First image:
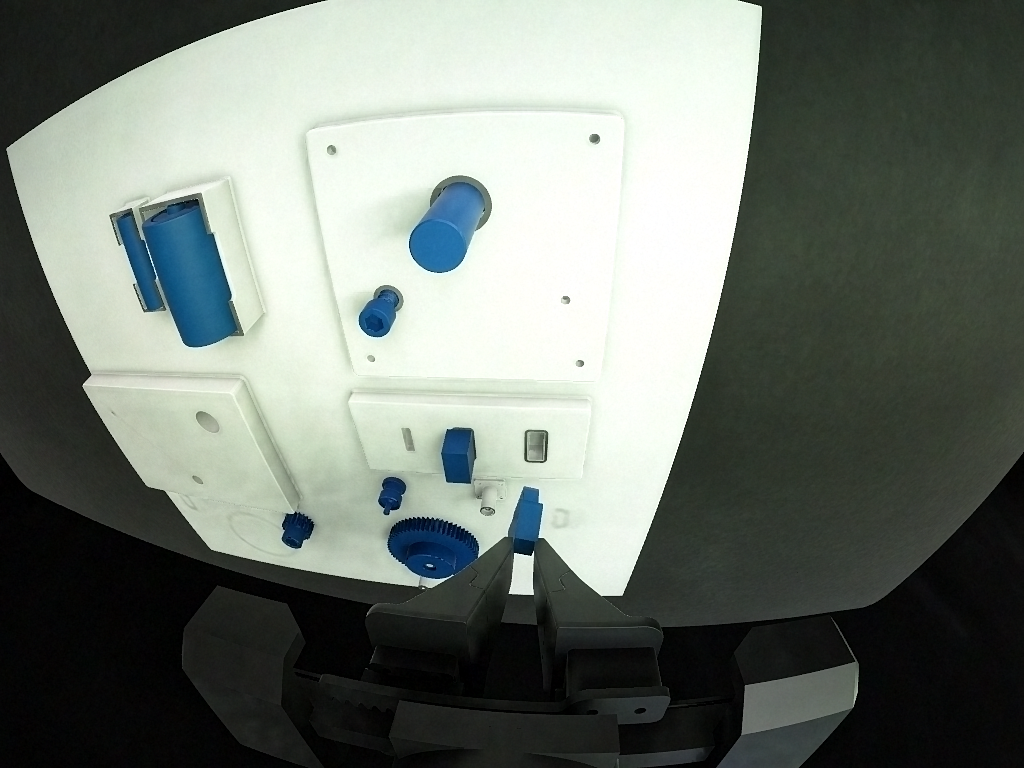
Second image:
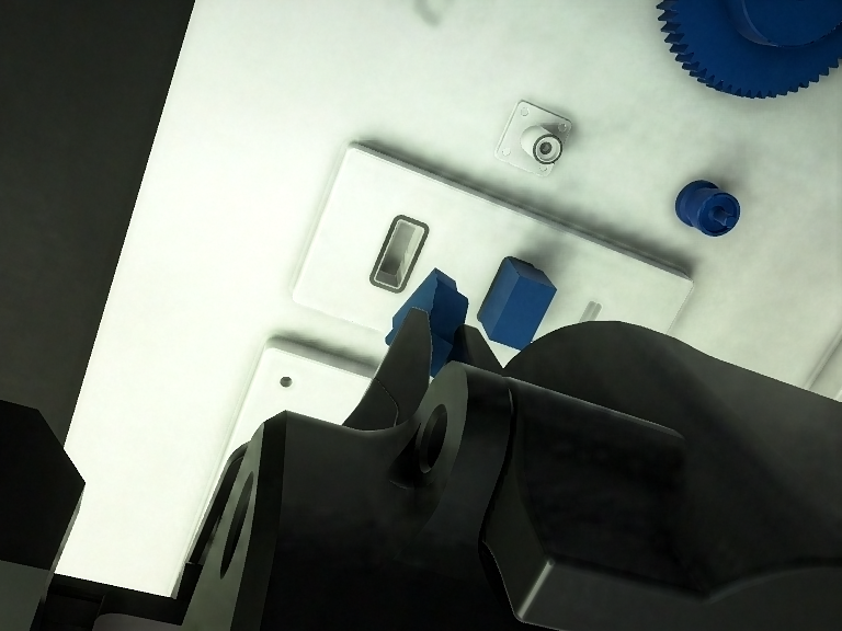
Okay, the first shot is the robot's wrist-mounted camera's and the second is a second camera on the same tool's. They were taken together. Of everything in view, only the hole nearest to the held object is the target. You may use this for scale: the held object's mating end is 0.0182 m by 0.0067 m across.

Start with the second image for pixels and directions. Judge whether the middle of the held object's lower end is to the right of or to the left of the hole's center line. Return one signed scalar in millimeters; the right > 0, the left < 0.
2.9

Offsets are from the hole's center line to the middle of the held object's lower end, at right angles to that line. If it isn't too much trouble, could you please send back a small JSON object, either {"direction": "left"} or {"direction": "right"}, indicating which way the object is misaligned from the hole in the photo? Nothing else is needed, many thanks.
{"direction": "right"}

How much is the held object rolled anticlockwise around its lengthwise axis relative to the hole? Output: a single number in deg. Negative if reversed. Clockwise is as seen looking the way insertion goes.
-14.3

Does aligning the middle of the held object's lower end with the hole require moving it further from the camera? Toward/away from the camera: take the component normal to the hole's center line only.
No

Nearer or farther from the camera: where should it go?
nearer

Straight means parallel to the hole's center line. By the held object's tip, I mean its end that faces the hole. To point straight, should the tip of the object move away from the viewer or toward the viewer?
away

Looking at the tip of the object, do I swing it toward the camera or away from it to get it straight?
Away
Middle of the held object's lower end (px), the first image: [525, 501]
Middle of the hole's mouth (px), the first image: [536, 446]
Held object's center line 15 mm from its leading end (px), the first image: [524, 527]
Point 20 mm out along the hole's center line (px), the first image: [534, 478]
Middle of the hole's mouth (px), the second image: [399, 254]
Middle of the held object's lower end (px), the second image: [423, 299]
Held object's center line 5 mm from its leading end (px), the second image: [424, 309]
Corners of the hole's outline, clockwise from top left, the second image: [399, 220], [423, 229], [398, 288], [375, 279]
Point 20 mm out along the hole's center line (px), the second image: [405, 277]
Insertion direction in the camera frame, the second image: [-0.11, -0.39, 0.92]
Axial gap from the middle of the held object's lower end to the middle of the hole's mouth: 33.6 mm
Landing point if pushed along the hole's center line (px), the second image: [410, 258]
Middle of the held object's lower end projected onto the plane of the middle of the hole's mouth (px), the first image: [528, 446]

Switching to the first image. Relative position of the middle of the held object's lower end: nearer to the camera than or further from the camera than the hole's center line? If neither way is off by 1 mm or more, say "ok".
ok

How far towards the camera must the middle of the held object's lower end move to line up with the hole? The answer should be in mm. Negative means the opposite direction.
0.2
